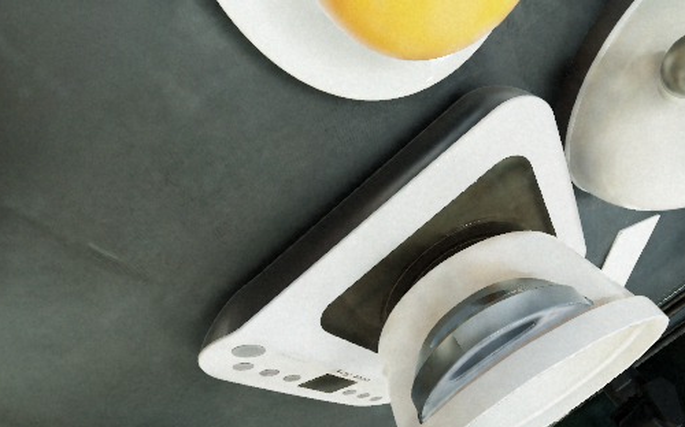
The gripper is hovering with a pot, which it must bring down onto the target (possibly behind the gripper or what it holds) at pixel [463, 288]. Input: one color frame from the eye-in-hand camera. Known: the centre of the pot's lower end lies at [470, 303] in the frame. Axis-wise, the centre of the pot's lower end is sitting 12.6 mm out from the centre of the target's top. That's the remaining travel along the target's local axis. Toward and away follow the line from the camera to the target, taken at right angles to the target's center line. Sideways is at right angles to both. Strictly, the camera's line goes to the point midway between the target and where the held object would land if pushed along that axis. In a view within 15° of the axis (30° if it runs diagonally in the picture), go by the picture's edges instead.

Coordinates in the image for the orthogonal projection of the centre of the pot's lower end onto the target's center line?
[476, 306]
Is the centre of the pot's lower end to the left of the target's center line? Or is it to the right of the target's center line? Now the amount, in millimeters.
left, 1.7 mm
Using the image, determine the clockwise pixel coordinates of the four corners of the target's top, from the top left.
[236, 336], [547, 69], [591, 262], [423, 394]
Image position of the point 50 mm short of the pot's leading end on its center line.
[531, 392]
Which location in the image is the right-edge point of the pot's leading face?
[551, 247]
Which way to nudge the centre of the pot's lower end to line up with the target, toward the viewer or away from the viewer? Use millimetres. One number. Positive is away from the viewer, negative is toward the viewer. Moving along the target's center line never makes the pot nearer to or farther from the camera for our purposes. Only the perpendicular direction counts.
6.2
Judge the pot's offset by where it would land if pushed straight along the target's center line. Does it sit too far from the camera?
No.
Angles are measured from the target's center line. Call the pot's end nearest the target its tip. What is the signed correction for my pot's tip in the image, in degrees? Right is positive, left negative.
-2°
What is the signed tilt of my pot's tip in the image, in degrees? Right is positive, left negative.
2°
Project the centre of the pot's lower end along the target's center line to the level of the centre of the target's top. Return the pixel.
[457, 285]
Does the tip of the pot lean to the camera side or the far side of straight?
It leans to the camera side, by 3°.
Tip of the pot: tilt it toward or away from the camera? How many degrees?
Away, 3°
